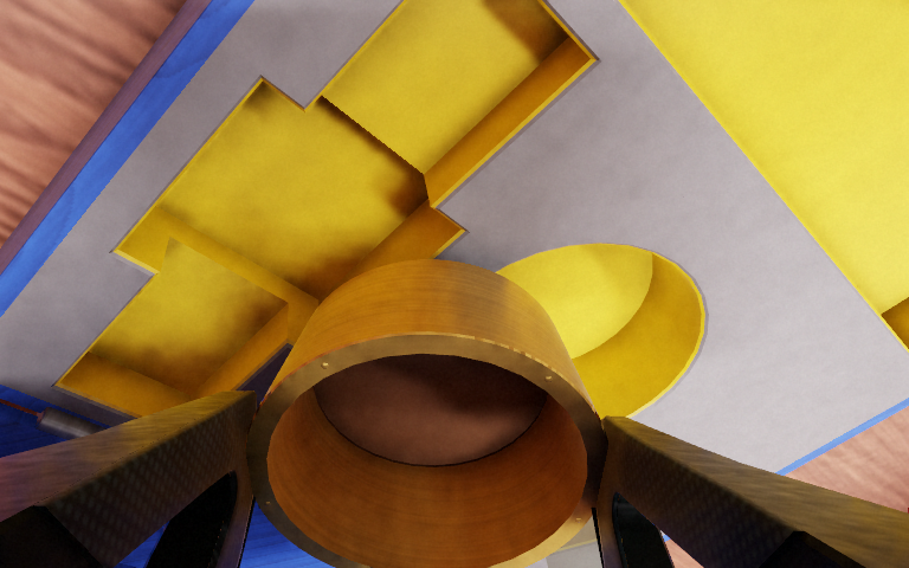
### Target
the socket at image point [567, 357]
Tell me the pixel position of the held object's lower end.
(431, 370)
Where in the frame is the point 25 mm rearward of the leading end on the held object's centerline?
(428, 472)
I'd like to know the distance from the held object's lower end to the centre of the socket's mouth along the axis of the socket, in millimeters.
6.3 mm
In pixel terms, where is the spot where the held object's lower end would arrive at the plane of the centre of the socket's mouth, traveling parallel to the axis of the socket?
(427, 347)
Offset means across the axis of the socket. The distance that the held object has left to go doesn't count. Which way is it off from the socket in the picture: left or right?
Left
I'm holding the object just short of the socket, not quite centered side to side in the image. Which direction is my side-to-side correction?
Rightward.
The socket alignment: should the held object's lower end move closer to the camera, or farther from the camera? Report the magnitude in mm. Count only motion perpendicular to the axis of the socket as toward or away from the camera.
Farther, 13.7 mm
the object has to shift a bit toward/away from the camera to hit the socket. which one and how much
away, 13.7 mm
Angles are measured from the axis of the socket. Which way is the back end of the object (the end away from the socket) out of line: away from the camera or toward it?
Toward it
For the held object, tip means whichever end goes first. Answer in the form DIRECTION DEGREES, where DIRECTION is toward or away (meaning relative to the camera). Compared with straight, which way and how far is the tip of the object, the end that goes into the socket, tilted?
away 9
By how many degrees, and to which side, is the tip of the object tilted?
6° to the right
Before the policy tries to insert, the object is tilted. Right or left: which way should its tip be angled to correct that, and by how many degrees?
Left, 6 degrees
